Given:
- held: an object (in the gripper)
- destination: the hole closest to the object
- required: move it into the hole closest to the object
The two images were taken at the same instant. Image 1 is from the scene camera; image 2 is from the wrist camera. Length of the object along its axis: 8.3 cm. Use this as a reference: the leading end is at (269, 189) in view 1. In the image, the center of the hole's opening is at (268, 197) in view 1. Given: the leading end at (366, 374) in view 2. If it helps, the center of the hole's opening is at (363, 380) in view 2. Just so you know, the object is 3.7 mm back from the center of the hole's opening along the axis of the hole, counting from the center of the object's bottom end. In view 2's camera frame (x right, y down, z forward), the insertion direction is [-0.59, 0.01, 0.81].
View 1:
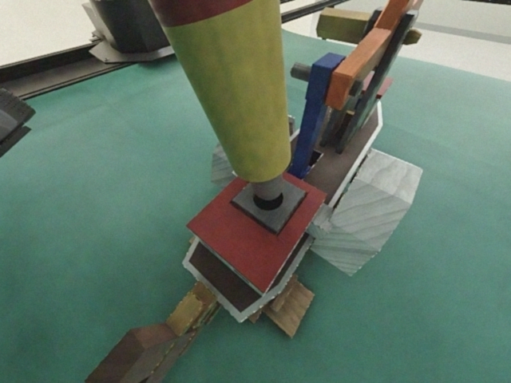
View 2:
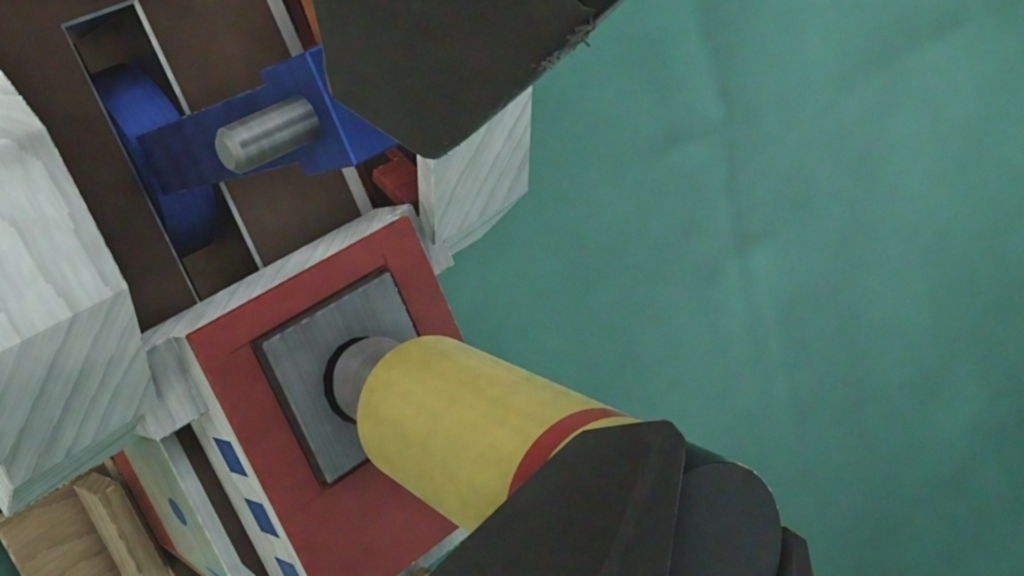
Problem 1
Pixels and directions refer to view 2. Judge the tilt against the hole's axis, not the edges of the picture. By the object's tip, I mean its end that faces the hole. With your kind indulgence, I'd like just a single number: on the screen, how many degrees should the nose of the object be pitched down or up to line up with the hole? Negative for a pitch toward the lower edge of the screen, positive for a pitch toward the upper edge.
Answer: -11°
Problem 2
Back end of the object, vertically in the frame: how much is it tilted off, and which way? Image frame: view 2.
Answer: 11°, down
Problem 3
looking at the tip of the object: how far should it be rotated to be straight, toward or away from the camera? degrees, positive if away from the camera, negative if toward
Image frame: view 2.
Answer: -3°
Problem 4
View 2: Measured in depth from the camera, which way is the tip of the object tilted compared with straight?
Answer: Away from the camera
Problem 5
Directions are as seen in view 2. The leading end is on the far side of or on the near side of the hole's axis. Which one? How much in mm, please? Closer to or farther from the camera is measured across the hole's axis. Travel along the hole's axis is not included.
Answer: near side, 1.6 mm
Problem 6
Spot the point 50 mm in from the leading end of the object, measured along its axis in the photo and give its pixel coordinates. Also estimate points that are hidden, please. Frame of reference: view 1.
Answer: (237, 73)
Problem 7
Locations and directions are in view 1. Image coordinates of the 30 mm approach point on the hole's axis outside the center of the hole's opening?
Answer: (271, 149)
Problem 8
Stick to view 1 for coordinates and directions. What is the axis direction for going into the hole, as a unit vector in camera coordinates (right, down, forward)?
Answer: [0.02, 0.56, 0.83]
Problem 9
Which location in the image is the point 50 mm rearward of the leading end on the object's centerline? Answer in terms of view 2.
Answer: (530, 467)
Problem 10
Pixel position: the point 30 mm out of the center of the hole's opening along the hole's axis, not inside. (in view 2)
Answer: (463, 392)
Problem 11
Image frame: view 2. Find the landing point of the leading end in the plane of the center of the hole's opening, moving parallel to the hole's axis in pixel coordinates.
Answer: (355, 373)
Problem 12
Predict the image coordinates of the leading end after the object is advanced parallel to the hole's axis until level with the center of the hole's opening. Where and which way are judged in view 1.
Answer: (269, 193)
